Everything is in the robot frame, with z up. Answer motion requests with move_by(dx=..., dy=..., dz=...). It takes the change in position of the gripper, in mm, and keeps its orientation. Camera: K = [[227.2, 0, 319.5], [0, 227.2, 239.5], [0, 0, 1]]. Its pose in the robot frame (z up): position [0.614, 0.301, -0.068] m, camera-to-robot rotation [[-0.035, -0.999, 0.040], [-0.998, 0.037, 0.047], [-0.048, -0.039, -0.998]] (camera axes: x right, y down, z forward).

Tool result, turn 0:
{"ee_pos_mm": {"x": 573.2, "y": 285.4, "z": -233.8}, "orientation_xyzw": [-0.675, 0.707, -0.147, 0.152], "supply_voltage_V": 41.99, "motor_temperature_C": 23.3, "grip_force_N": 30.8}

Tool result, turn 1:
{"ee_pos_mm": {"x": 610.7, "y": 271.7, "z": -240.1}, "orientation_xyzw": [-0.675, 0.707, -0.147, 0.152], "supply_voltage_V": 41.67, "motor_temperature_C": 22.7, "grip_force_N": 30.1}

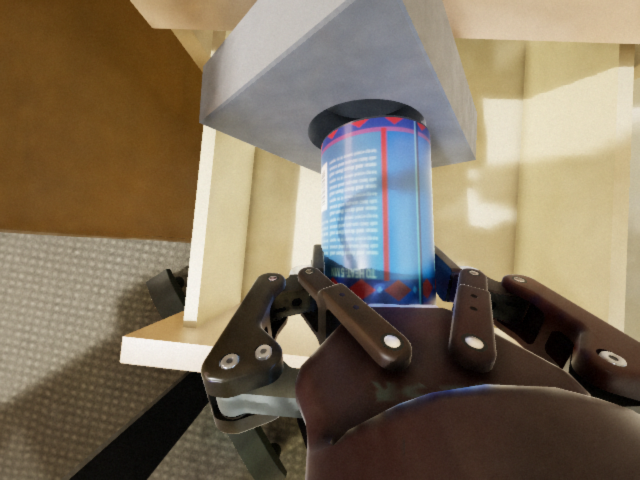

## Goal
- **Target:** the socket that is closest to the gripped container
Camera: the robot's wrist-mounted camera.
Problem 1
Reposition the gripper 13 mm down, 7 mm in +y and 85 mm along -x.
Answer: move_by(dx=-85.0, dy=7.0, dz=-13.0)
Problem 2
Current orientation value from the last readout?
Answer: [-0.675, 0.707, -0.147, 0.152]
